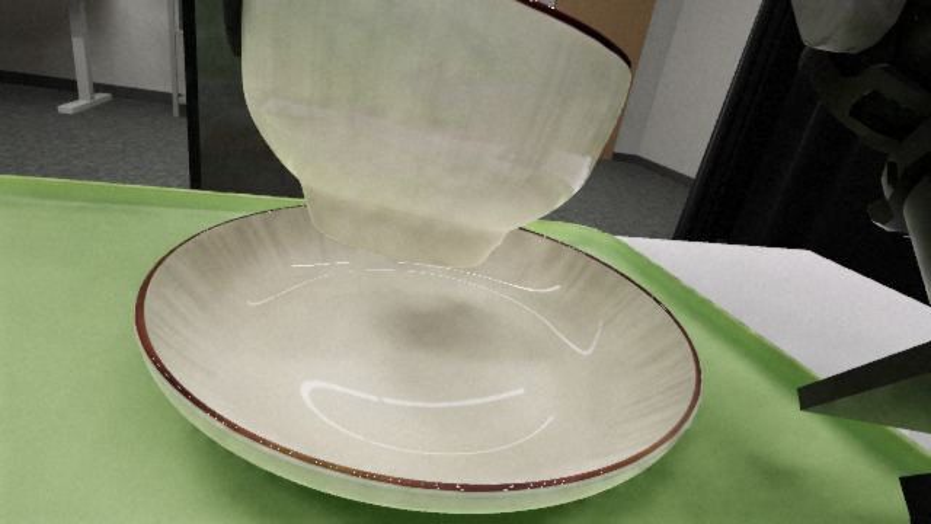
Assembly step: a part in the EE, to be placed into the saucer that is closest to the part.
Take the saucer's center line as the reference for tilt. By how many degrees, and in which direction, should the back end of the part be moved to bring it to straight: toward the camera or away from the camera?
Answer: 10°, toward the camera

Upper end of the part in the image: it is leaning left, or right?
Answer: right

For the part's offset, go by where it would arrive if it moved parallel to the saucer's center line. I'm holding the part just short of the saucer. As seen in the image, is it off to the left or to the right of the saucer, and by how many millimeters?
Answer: To the left, 14.6 mm

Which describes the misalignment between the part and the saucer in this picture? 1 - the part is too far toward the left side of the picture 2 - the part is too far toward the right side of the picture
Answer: 1

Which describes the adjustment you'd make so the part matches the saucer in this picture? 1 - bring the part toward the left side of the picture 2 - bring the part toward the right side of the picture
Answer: 2

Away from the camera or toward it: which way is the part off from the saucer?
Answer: toward

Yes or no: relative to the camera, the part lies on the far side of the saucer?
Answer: No
